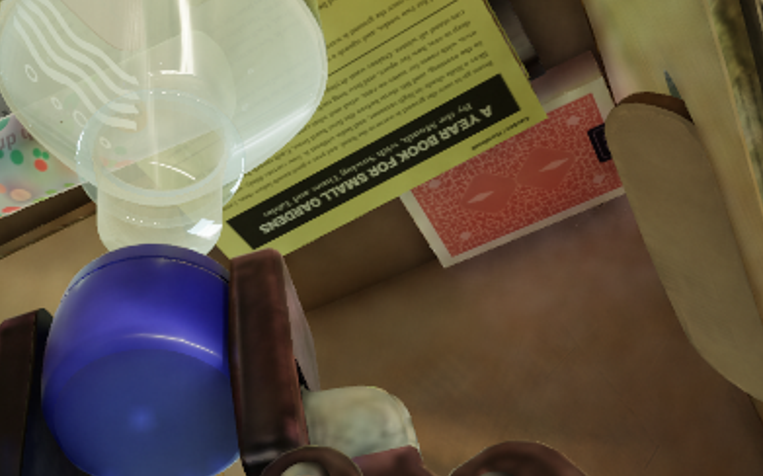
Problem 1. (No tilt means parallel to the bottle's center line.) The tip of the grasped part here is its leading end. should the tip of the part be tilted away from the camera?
no
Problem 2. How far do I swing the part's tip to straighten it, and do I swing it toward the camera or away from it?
8°, toward the camera
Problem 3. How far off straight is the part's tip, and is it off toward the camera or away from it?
8°, away from the camera
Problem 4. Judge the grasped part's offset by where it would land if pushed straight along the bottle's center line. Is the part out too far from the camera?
No
